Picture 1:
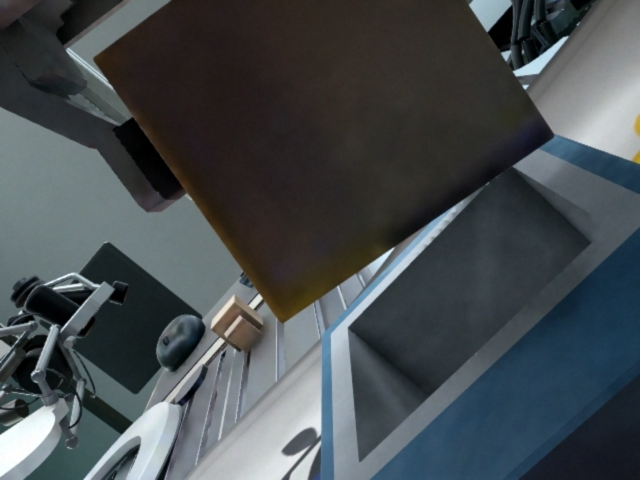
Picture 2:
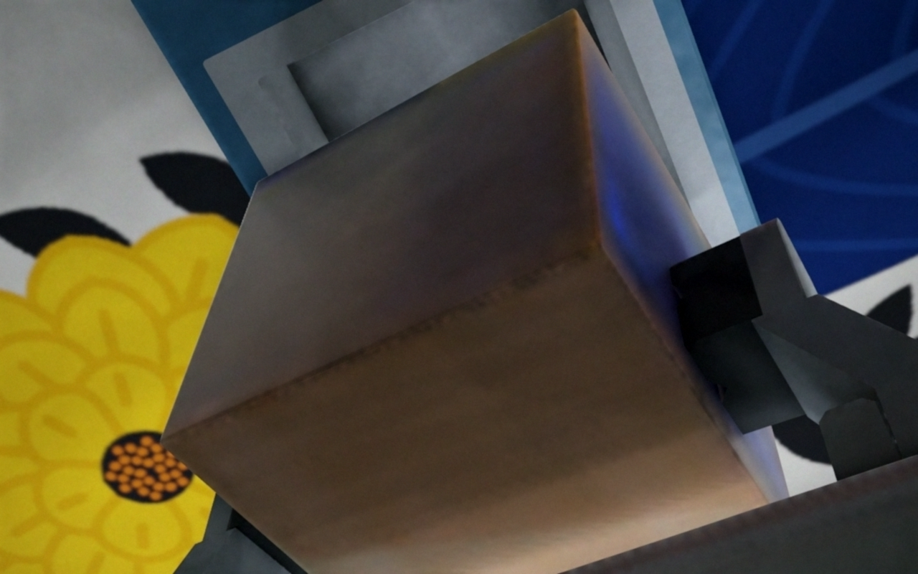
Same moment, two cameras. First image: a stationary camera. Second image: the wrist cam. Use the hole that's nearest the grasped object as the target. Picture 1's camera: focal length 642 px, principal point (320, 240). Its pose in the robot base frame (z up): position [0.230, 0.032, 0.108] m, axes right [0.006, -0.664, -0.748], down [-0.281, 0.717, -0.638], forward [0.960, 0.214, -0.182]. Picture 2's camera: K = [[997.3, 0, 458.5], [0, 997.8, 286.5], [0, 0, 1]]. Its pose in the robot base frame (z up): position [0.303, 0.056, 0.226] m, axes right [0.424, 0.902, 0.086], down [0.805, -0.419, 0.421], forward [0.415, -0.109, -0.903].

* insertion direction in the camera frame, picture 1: [0.75, 0.64, 0.18]
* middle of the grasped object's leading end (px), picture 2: (501, 234)
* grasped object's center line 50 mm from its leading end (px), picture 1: (268, 33)
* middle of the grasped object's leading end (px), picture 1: (398, 221)
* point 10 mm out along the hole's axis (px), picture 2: (494, 173)
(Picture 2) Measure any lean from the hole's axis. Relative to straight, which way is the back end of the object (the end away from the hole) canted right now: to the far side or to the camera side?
Far side
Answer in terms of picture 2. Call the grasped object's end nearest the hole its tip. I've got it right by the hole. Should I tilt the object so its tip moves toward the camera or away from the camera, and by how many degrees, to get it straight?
Tip away from the camera, 11°
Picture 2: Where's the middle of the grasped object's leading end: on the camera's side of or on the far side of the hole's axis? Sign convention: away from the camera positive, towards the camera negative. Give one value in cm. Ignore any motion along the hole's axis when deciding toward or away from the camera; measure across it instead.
0.87
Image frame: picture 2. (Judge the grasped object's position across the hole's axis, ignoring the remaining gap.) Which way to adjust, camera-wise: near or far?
Near.
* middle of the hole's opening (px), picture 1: (445, 289)
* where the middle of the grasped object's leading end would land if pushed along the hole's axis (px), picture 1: (448, 266)
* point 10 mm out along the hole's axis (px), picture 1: (411, 260)
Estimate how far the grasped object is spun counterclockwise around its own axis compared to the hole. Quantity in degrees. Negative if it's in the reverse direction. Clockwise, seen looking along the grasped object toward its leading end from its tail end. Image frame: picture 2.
7
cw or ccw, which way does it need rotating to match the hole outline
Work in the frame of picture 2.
cw
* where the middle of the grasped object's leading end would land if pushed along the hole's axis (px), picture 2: (490, 202)
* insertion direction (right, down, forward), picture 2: [-0.09, -0.42, 0.90]
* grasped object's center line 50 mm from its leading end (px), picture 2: (495, 461)
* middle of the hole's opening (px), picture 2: (487, 155)
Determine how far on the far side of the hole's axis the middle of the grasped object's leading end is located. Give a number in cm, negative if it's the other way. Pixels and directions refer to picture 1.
0.79
